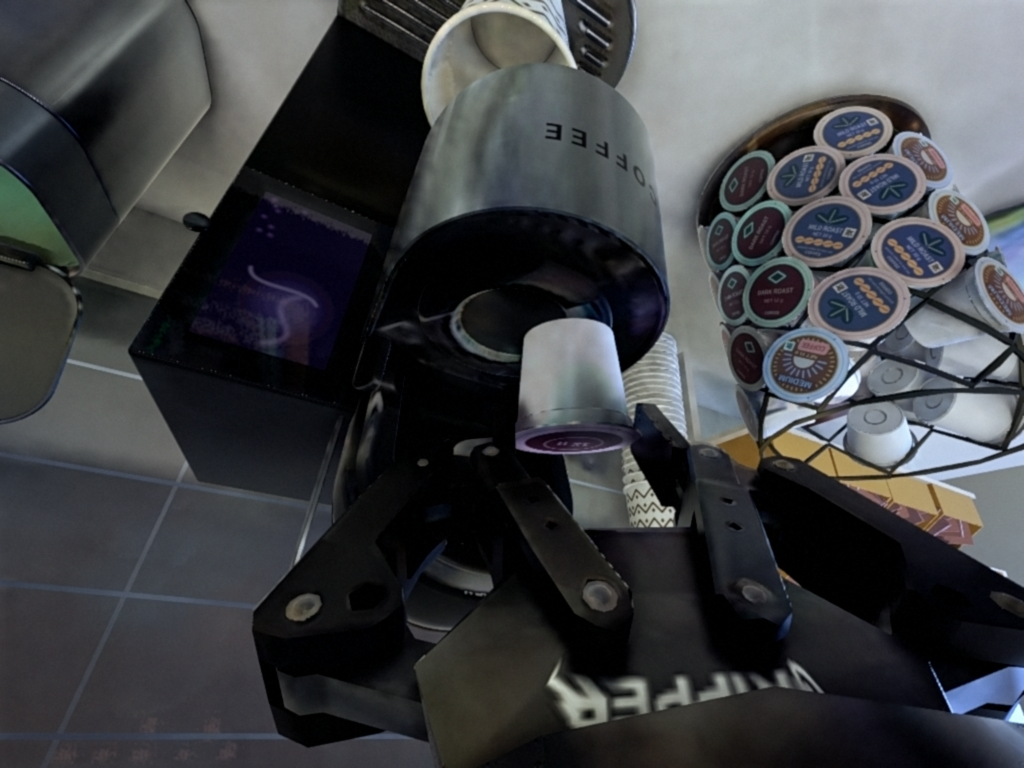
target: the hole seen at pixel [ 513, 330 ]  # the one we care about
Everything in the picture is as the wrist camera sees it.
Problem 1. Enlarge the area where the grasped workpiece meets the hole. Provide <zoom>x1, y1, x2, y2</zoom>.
<zoom>410, 150, 790, 530</zoom>
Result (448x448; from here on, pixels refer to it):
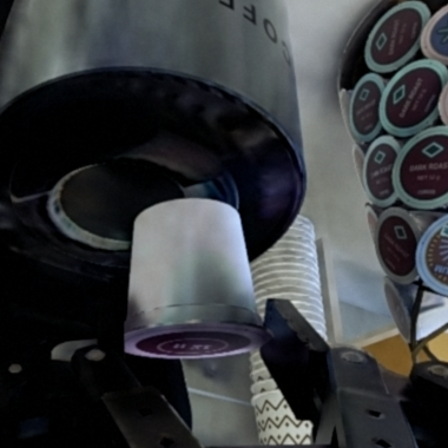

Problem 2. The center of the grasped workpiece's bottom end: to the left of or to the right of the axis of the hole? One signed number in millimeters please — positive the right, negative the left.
23.5

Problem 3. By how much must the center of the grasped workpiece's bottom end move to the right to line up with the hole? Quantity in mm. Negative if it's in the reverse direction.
-23.5

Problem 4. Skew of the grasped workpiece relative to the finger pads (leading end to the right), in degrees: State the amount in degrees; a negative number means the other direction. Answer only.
-0.5

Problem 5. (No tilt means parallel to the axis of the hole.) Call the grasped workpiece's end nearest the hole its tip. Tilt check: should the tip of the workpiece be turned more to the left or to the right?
right

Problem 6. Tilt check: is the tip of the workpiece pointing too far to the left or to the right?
left

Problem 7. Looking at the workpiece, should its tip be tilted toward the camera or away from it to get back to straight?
away

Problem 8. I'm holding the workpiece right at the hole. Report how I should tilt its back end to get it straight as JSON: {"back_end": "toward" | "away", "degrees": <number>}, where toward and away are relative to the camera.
{"back_end": "toward", "degrees": 9.3}

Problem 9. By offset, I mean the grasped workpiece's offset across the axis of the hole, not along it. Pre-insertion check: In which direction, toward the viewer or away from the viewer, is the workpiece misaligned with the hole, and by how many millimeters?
Toward the viewer, 7.1 mm

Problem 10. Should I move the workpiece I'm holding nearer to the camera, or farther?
I should move it farther.

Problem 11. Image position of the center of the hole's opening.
(122, 213)

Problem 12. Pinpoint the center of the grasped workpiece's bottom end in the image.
(186, 221)

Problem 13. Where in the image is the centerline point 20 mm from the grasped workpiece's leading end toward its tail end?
(189, 274)

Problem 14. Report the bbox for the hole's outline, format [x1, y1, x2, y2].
[49, 164, 194, 251]

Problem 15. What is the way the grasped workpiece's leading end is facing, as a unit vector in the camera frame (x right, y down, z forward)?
[-0.01, -0.94, 0.34]

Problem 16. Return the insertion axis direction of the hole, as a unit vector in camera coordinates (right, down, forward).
[0.08, -0.87, 0.49]

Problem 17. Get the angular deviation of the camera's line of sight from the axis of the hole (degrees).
53.9°

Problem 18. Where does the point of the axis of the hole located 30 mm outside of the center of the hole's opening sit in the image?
(114, 283)
